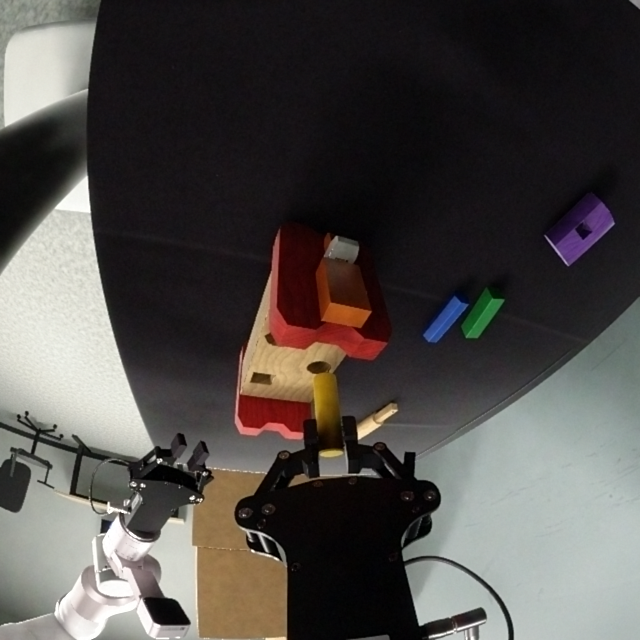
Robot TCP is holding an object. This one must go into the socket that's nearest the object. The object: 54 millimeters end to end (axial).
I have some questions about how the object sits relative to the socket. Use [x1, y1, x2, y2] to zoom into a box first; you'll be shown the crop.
[240, 350, 360, 470]
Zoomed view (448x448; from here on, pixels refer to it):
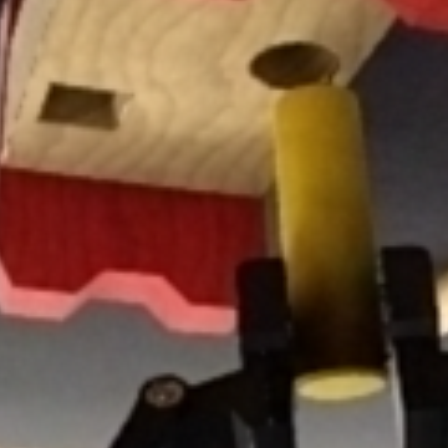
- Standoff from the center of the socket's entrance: 0.006 m
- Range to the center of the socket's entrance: 21.6 cm
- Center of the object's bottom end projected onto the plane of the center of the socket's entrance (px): [312, 73]
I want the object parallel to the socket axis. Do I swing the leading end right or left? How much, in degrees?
Right, 0.4 degrees
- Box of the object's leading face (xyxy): [272, 79, 357, 122]
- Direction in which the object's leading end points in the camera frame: [-0.07, -0.76, 0.64]
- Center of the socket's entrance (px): [294, 66]
